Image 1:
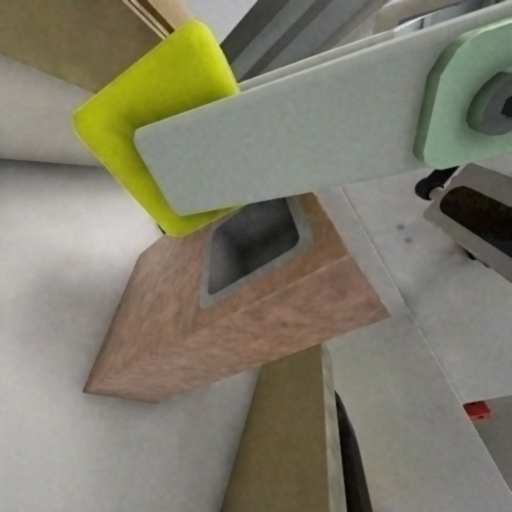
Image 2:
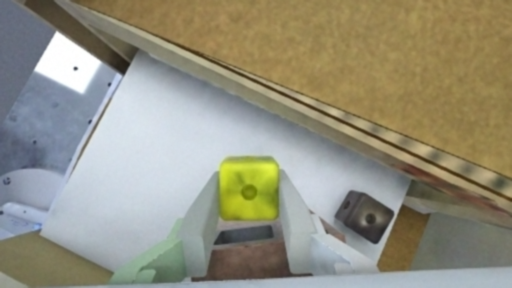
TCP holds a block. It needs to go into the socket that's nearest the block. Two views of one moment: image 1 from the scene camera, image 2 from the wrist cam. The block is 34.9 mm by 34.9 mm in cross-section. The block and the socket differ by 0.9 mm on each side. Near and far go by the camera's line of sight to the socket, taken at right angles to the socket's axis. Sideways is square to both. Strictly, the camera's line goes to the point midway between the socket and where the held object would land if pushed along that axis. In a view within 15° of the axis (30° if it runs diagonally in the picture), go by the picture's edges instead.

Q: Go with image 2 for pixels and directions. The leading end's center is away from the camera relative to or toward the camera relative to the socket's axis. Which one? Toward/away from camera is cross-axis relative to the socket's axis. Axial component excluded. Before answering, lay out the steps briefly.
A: Image 2: leading end at (249, 211), socket at (244, 234)
Image 1: leading end at (227, 195), socket at (246, 235)
Let g be the gap along the axis, d the offset away from image 2's camera, and s the offset to the right in image 2
s ≈ 4.3 mm
In image 2 it looks 13.1 mm out along the axis: 0.97 g + 0.23 d = 13.1
In image 1 it looks -5.6 mm across the axis (down is positive): 0.93 d - 0.37 s = -5.6
Solving: g = 14.5 mm, d = -4.3 mm
=> toward
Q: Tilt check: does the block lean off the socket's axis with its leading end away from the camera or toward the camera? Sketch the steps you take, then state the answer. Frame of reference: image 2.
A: If it were straight, the block would be seen about 81° from end-on
It's seen about 70° from end-on
Its rear end leans 81 - 70 = 11° toward the camera, so its leading end points away from the camera
=> away
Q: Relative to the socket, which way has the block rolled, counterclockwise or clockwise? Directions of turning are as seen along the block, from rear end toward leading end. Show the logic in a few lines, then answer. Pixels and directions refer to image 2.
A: Across its leading end, its midline runs from (223, 212) to (275, 211)
Matched to the socket, that would run from (223, 211) to (275, 212)
So it's rolled about 2° counterclockwise
=> counterclockwise
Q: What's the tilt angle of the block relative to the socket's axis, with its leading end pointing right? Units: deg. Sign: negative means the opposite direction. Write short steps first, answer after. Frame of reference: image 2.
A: Leading end at (249, 211)
30 mm back along its center line: (249, 166)
If it were straight, that would be at (243, 165)
The difference has a component of 5.2 px right
At about 1.54 px/mm, that's 5.2 / 1.54 = 3.4 mm
Its rear end leans asin(3.4 / 30) = 7° that way, so its leading end points left
=> -7
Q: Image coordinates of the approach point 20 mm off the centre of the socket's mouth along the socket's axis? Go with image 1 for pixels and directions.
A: (205, 197)
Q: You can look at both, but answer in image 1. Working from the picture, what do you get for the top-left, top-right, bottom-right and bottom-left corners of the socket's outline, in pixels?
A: (212, 231), (279, 181), (301, 242), (206, 298)
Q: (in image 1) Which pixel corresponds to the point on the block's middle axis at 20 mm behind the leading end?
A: (189, 135)
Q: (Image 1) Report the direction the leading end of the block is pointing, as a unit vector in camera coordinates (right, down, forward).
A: [0.46, 0.69, 0.56]
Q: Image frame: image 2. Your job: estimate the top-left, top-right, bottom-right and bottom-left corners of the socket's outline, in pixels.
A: (221, 230), (271, 224), (274, 238), (212, 245)
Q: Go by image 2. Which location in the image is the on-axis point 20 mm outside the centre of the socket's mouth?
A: (241, 203)
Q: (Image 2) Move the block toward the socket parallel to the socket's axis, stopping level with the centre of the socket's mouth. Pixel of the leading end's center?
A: (251, 234)
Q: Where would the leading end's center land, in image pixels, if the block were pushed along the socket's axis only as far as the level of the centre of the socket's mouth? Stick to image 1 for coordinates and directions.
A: (253, 222)
